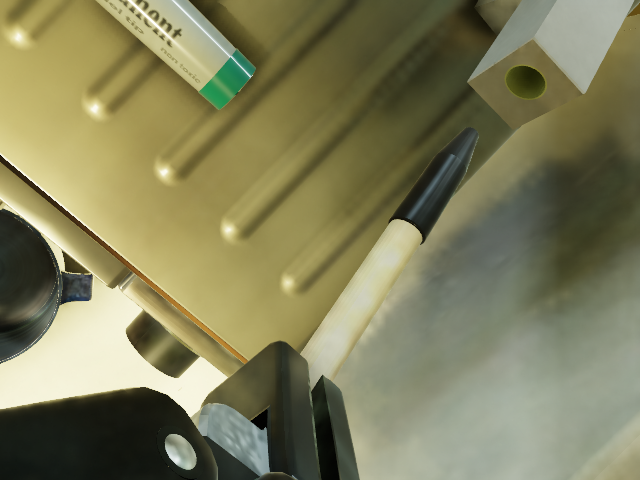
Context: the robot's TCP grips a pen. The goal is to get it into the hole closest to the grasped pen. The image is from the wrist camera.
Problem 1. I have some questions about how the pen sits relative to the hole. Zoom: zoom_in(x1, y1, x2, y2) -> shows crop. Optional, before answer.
zoom_in(380, 40, 580, 240)
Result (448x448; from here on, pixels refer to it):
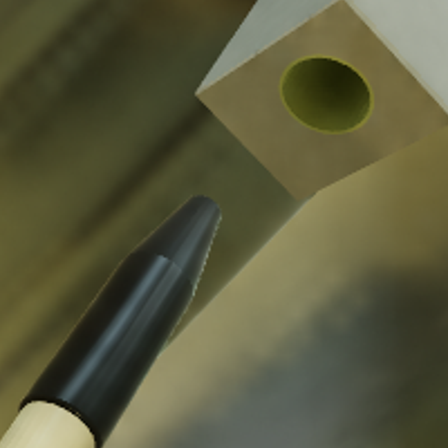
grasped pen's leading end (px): [204, 208]
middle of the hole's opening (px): [325, 95]
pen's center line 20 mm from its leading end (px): [121, 333]
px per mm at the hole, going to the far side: 7.3
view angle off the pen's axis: 48°
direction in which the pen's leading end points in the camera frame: [0.54, -0.72, 0.44]
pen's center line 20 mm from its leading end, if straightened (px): [123, 337]
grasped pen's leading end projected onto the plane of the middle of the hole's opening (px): [262, 116]
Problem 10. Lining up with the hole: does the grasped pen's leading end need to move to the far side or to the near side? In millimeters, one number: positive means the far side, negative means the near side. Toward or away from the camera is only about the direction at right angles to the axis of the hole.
-6.9
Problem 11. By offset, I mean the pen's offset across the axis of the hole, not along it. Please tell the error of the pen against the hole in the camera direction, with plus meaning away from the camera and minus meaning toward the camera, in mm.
+6.9 mm
